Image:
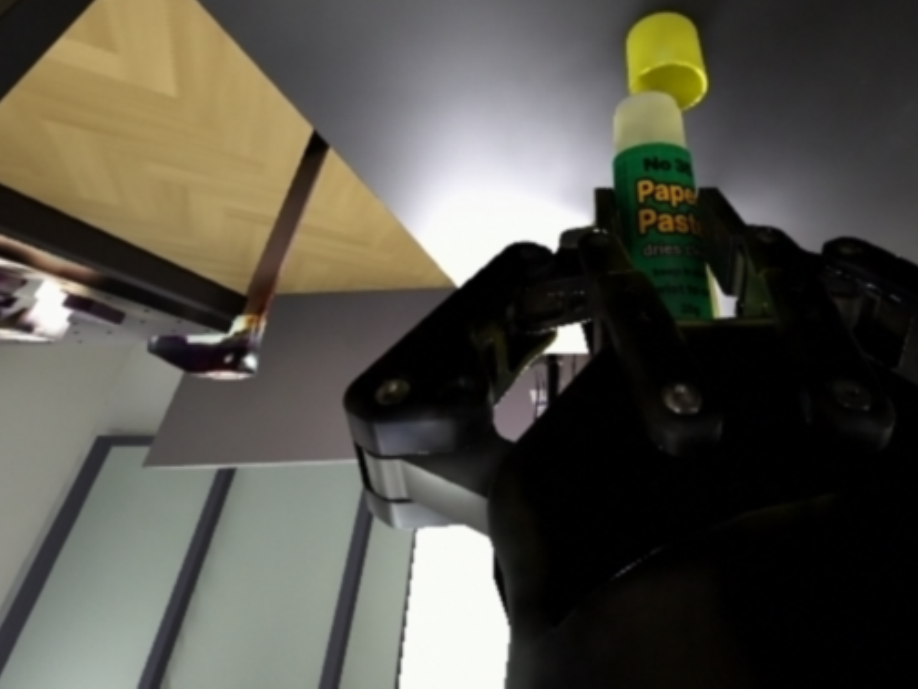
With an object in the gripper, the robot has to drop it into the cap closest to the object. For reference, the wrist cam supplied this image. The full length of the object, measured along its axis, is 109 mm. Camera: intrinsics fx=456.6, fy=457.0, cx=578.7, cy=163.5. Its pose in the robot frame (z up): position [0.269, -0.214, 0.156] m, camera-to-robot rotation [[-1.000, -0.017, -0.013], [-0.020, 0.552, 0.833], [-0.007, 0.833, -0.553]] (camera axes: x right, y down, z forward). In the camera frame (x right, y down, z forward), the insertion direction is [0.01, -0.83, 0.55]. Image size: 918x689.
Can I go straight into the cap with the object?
Not yet. Tilt the object's rear end 7 degrees to the near side, pivoting on its leading end. Move the object 10 mm right and 6 mm to the near side. Then guide it straight in.

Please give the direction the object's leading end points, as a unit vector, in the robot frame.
[0.03, -0.11, -0.99]

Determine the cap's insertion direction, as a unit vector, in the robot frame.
[0.00, 0.00, -1.00]

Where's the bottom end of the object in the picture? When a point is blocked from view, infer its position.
[646, 108]

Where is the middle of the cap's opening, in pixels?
[668, 89]

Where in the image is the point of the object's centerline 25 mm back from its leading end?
[651, 162]

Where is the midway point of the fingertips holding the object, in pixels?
[654, 212]

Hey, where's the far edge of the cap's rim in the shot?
[669, 112]

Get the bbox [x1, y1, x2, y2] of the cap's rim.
[633, 64, 703, 112]

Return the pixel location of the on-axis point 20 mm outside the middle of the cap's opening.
[673, 129]

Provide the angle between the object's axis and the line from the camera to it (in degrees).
57

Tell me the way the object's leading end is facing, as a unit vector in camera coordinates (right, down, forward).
[-0.02, -0.89, 0.45]

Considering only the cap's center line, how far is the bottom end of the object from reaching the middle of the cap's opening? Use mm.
3 mm

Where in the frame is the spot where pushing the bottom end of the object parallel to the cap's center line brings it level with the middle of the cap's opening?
[645, 102]
